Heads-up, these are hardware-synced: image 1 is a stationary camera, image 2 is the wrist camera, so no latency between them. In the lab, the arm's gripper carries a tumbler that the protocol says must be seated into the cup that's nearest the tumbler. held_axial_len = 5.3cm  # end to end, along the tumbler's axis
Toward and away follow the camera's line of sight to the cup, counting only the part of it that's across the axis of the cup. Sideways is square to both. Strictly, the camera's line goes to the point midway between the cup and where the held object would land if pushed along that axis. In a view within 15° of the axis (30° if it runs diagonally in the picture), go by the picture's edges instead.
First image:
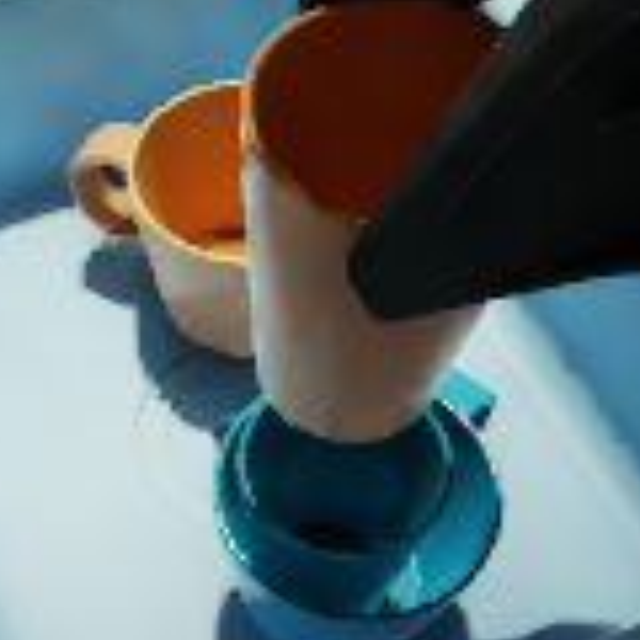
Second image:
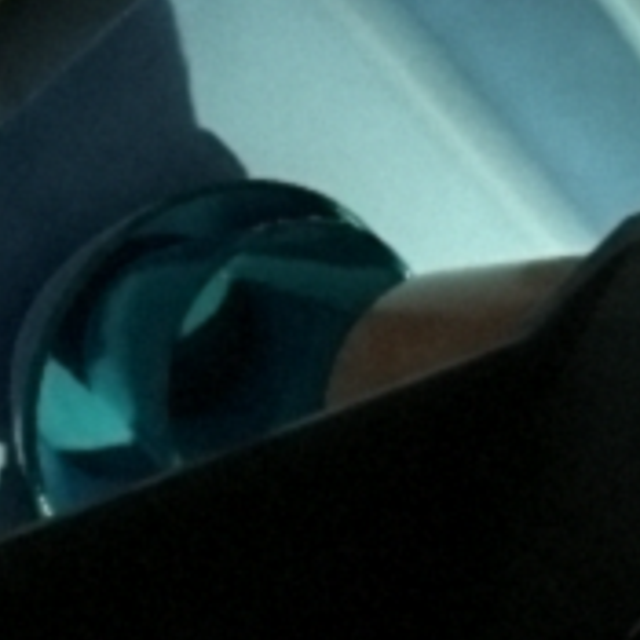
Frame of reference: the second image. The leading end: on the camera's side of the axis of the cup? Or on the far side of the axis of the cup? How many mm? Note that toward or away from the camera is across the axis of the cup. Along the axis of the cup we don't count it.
3.5 mm to the far side
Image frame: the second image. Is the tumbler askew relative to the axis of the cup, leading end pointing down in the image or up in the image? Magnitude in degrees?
0.6 deg up
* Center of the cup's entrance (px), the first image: (345, 460)
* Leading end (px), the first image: (346, 368)
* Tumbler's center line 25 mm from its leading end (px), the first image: (370, 263)
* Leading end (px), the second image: (438, 401)
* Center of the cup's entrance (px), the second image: (309, 370)
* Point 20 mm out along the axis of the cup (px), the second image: (386, 392)
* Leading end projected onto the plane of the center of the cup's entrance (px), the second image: (332, 372)
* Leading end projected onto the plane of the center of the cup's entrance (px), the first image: (329, 451)
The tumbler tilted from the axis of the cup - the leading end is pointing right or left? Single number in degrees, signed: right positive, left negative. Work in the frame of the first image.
-1.0
